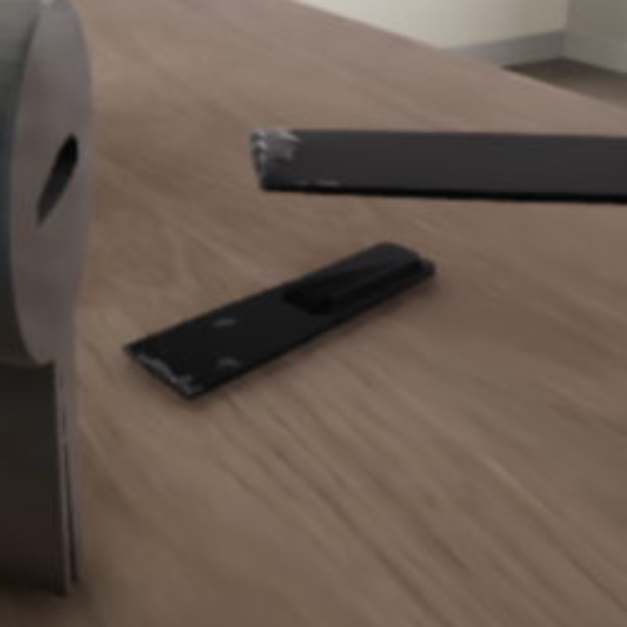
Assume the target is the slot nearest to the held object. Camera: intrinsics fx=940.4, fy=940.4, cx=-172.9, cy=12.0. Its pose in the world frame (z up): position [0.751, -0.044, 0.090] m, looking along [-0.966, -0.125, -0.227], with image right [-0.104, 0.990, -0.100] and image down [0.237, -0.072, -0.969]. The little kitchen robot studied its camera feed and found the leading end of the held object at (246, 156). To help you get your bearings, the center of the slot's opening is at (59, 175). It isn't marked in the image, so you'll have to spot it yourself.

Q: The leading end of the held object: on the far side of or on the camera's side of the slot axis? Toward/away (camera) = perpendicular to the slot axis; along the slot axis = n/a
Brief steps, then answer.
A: Leading end at (246, 156), slot at (59, 175)
Gap along the axis ≈ 17.2 mm
Pushed straight in, it lands at (72, 143)
Its miss has a component of 12.2 px away from the camera
Scale that way ≈ 2.07 px/mm
Offset = 12.2 / 2.07 = 5.9 mm
Answer: Far side

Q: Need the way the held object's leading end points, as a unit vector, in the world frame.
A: [-0.34, -0.94, -0.06]

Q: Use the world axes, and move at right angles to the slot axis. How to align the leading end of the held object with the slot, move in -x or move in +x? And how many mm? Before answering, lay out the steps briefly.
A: Move down in the image ≈ 3.5 mm, along [0.37, -0.14, -0.92]
Move away from the camera ≈ -5.9 mm, along [-0.86, 0.32, -0.40]
x: 3.5 × 0.37 + -5.9 × -0.86 = 6.4 mm
Answer: +x, 6.4 mm

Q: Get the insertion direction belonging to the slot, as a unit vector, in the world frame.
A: [-0.34, -0.94, 0.00]
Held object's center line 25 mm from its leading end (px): (556, 162)
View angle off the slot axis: 77°
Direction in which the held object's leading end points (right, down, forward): [-0.88, 0.05, 0.46]
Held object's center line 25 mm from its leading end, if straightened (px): (555, 179)
